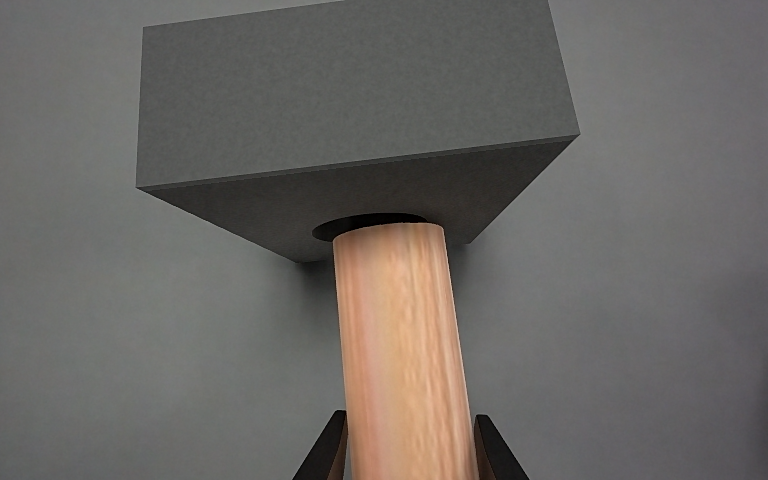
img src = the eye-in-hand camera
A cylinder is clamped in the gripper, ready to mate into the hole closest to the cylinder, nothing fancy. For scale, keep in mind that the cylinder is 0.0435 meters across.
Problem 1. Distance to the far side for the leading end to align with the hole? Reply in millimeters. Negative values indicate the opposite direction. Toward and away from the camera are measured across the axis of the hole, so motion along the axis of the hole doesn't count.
-4.0
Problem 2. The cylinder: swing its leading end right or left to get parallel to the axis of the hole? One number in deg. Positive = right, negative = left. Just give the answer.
0
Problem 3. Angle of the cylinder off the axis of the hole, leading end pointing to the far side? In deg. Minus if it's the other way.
-1
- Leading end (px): (388, 236)
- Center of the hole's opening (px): (370, 230)
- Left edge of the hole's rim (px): (312, 236)
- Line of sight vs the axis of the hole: 76°
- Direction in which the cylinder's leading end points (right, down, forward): [-0.11, -0.98, 0.19]
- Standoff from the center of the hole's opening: 2.4 mm
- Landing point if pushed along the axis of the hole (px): (387, 230)
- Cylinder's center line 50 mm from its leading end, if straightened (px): (402, 369)
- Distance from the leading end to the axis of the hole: 7.8 mm
